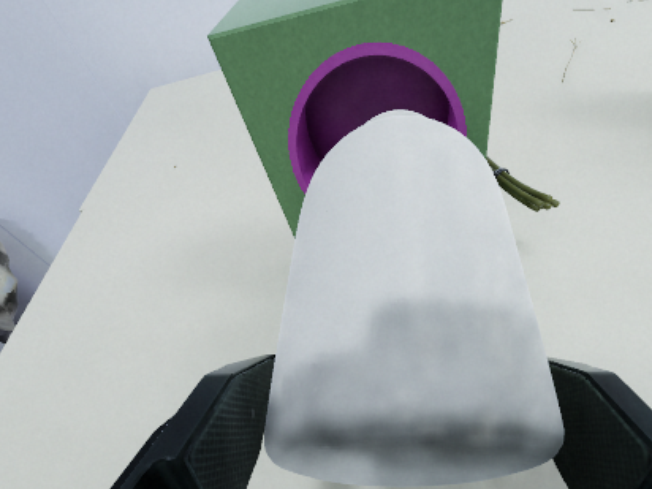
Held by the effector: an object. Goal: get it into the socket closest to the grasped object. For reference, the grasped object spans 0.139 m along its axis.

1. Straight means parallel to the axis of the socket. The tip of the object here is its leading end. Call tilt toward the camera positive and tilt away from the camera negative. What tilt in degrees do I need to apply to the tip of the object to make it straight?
-5°
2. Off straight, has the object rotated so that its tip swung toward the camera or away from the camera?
Toward the camera
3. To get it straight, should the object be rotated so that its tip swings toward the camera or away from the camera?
Away from the camera
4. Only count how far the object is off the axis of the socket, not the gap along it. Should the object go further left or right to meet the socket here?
left
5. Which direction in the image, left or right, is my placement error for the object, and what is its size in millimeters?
Right, 9.1 mm
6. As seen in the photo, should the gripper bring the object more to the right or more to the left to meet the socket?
It should bring it more to the left.
